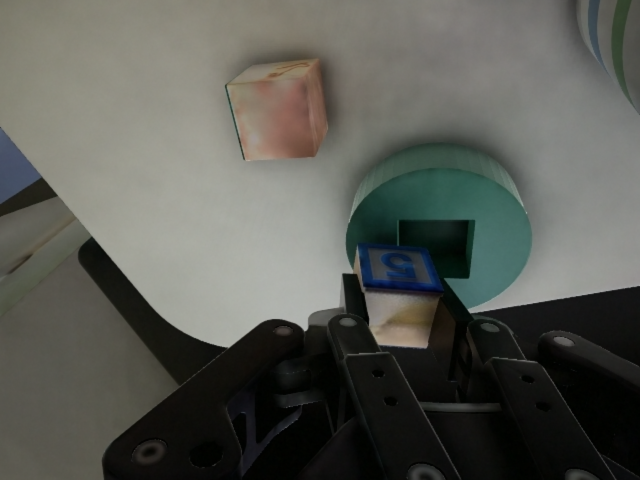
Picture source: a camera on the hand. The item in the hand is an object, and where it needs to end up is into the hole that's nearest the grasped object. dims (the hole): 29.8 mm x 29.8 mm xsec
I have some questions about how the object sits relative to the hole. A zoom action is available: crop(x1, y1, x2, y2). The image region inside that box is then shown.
crop(250, 120, 510, 380)
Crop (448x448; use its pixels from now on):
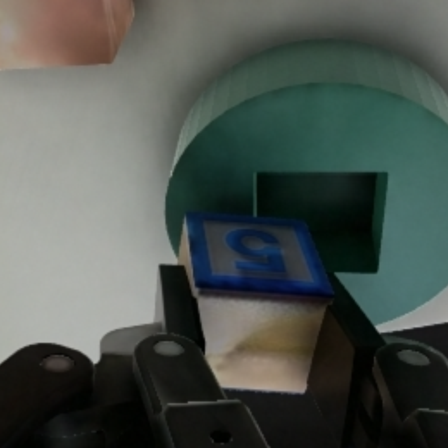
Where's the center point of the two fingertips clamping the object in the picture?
(239, 310)
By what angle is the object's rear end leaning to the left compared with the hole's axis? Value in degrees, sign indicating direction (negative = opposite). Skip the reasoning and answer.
-11
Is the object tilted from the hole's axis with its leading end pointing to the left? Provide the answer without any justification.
yes
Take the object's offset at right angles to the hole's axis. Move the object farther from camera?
No
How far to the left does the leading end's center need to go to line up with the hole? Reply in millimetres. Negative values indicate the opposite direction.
-19
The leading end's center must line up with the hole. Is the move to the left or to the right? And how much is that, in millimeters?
19 mm right
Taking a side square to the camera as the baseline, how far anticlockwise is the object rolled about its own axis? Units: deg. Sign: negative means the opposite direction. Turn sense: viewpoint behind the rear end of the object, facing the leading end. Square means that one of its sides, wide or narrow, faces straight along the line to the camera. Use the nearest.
-20
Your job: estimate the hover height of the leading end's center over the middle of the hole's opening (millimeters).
7
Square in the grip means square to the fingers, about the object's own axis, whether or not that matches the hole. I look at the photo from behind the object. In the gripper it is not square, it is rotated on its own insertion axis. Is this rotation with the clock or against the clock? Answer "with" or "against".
with
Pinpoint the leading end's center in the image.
(235, 263)
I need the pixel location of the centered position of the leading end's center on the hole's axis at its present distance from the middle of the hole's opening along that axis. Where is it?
(318, 241)
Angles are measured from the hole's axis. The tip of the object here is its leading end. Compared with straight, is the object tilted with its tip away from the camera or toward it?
It's tilted with its tip away from the camera.
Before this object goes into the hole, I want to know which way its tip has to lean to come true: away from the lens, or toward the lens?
Toward the lens
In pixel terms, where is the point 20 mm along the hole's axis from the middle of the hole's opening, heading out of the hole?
(320, 279)
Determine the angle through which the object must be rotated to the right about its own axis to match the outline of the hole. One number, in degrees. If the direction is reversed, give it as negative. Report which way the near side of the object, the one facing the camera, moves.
-12
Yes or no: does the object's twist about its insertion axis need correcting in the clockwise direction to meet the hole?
No
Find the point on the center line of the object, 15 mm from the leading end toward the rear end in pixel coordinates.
(244, 302)
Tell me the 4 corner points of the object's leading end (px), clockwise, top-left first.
(185, 209), (305, 219), (281, 313), (170, 305)
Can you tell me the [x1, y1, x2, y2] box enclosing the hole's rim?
[253, 171, 388, 273]
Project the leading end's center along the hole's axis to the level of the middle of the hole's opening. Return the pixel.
(236, 247)
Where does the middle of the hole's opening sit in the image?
(317, 224)
